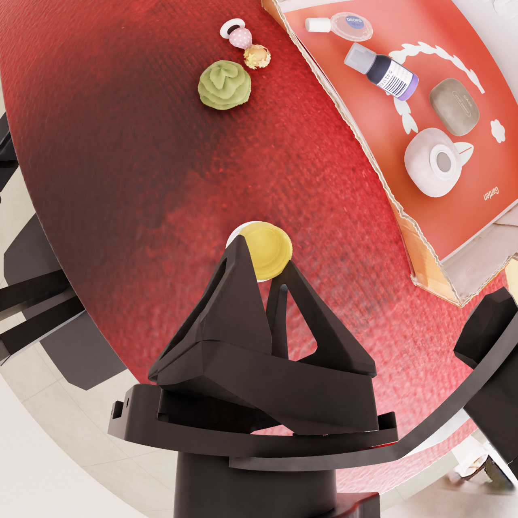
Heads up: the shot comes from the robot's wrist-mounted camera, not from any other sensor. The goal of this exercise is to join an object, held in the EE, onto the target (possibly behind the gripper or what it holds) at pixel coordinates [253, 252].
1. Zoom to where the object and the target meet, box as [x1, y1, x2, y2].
[200, 180, 330, 310]
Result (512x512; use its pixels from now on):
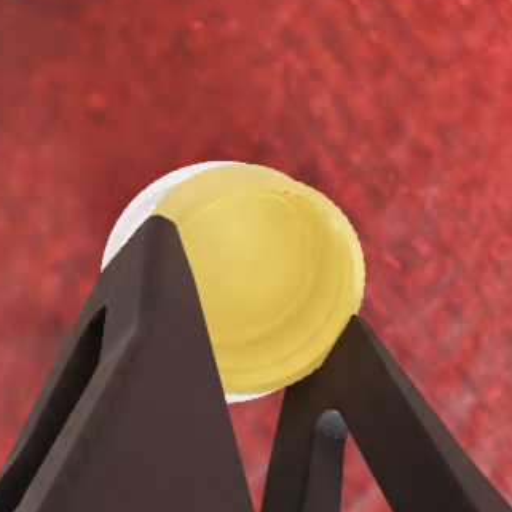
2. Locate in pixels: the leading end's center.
(232, 259)
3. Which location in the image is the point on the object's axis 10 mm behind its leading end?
(250, 283)
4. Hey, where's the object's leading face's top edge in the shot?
(238, 161)
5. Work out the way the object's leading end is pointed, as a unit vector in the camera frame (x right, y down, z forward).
[-0.26, -0.37, 0.89]
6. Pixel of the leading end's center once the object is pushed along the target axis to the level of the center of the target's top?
(229, 251)
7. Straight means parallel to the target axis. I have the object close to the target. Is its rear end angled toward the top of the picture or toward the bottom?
Bottom
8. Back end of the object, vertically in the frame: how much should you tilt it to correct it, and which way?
14°, up
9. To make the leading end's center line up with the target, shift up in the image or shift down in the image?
down
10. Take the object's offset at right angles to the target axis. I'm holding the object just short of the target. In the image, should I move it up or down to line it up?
down
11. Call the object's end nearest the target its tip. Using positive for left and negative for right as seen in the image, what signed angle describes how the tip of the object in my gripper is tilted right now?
13°
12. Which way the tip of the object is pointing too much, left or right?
It points too much to the left.
